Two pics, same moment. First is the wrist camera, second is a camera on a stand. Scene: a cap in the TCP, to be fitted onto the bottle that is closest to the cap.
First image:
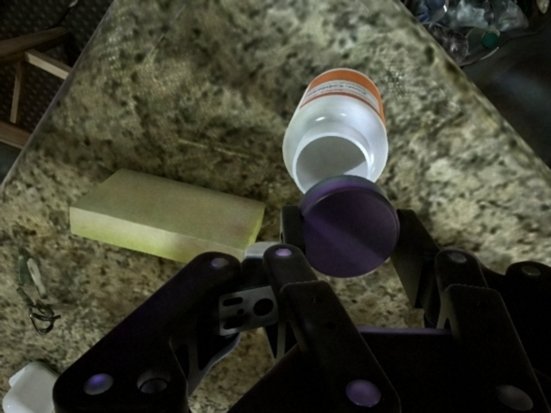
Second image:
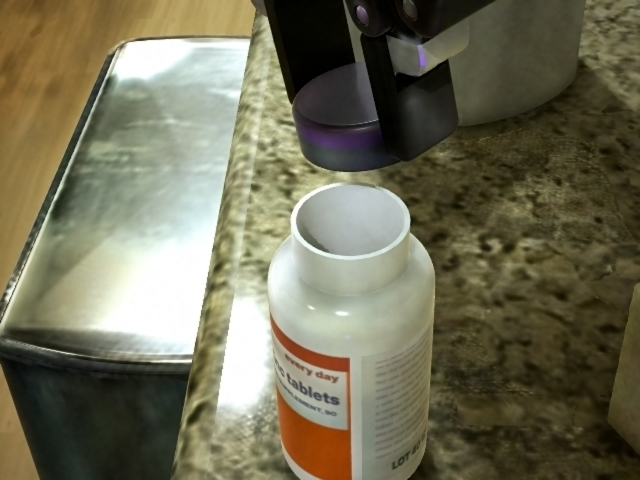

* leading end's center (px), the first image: (342, 219)
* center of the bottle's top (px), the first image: (331, 170)
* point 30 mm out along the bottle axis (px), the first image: (326, 201)
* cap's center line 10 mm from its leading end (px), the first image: (346, 231)
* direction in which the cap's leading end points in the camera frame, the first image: [-0.02, -0.42, 0.91]
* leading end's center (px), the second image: (369, 134)
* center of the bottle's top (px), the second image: (350, 219)
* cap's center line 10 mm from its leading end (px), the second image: (363, 103)
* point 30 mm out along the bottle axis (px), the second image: (349, 133)
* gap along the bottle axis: 19.7 mm
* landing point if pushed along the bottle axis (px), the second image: (369, 189)
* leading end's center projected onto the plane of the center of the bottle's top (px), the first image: (344, 198)
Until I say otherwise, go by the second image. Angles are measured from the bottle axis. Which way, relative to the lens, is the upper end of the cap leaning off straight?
Away from the lens
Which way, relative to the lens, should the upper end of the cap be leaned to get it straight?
Toward the lens
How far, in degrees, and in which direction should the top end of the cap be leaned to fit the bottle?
10° to the right
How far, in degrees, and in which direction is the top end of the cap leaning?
10° to the left
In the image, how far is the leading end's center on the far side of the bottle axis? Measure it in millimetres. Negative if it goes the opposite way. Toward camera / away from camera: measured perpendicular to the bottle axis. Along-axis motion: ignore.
13.5
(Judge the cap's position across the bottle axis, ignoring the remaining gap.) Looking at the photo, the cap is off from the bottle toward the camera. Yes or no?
No
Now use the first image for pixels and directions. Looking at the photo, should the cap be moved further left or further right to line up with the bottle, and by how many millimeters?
Further left, 7.0 mm
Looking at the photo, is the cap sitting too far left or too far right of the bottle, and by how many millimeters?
Too far right, 7.0 mm
